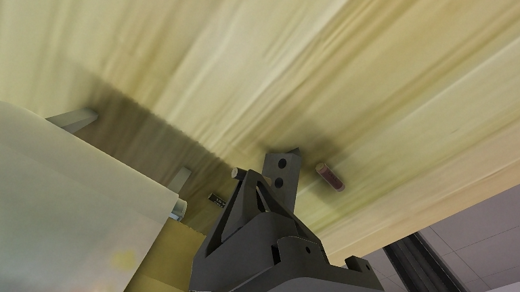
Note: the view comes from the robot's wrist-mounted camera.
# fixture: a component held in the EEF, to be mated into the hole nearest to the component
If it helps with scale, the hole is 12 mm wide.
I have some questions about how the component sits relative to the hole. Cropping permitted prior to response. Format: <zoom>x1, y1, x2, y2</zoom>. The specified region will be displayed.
<zoom>240, 160, 340, 260</zoom>
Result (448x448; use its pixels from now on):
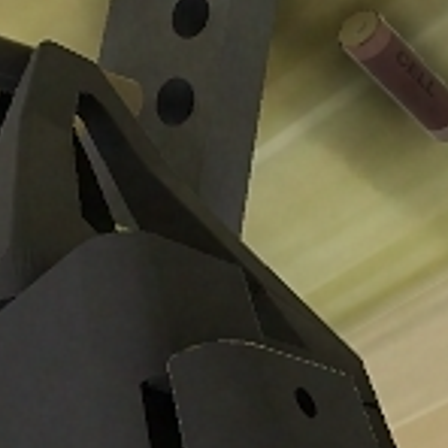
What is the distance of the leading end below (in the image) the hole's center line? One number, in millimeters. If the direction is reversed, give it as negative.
3.2
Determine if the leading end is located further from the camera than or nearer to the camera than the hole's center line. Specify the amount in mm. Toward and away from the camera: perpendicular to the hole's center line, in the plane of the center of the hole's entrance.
0.3 mm further
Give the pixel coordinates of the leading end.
(128, 102)
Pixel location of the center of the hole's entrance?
(174, 101)
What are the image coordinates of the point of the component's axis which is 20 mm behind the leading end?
(64, 82)
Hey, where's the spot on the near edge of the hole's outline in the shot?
(193, 106)
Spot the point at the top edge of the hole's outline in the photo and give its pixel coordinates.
(180, 77)
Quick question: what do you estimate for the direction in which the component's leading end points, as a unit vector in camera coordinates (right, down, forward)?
[0.72, 0.34, 0.61]
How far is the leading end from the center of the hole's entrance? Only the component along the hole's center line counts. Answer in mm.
15.3 mm
